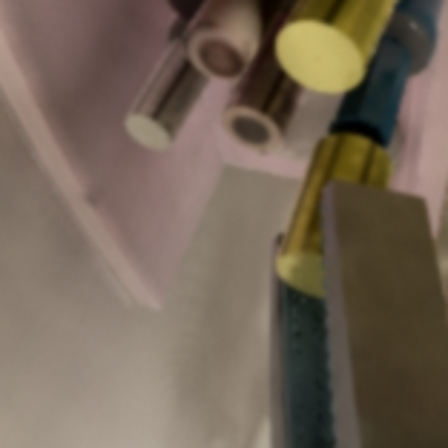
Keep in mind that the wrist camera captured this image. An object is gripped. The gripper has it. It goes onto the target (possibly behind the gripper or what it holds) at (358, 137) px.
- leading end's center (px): [352, 161]
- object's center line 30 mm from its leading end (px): [324, 259]

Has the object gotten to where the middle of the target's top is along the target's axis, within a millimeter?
no
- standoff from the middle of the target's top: 3.7 mm
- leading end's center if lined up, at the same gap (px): [355, 148]
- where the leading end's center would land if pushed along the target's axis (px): [355, 150]
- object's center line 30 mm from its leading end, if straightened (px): [322, 262]

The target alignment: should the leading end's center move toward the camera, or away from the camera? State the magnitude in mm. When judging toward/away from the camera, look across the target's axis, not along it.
toward, 5.3 mm

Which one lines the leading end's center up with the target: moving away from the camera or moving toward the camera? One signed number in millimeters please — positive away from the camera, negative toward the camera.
-5.3

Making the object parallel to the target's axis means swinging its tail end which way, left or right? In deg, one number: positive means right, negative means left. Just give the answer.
-1

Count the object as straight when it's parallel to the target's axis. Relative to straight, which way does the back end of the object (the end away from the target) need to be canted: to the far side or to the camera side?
Far side
